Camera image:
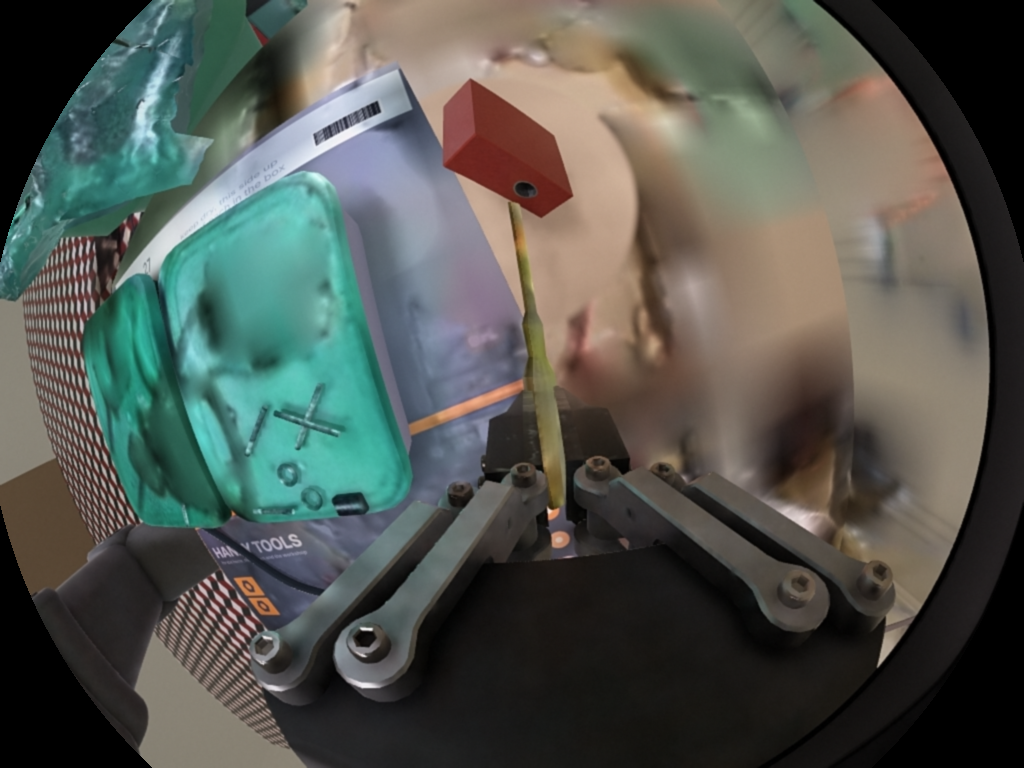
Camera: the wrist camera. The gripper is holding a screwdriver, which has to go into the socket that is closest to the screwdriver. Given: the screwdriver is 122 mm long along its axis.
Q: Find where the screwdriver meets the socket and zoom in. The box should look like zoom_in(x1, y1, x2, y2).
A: zoom_in(460, 170, 560, 270)
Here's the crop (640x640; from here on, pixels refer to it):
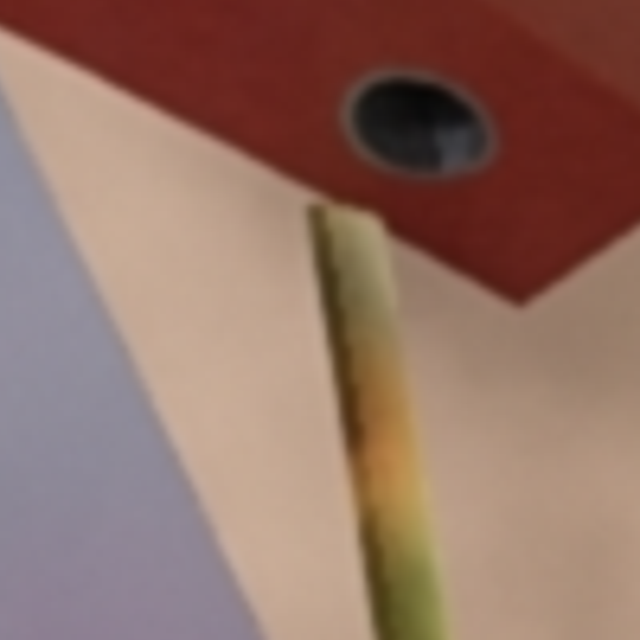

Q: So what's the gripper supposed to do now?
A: Tilt the screwdriver's back end 15° towards the camera, pivoting on its leading end. Move the screwdriver 5.7 mm right and 4.4 mm towards the camera. Then slide it straight in.

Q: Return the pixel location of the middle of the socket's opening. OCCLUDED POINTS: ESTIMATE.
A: [419, 127]

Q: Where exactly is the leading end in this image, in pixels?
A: [343, 214]

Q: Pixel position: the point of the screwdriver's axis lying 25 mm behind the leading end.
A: [397, 570]

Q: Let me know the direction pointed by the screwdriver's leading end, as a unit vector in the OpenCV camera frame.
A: [-0.13, -0.99, -0.01]

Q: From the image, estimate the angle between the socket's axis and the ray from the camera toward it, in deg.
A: 45°

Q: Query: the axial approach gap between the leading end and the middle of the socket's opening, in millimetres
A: 2.5 mm

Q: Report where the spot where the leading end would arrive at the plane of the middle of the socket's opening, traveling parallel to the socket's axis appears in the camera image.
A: [338, 187]

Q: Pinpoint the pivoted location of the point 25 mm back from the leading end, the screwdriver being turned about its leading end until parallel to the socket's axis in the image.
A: [392, 519]
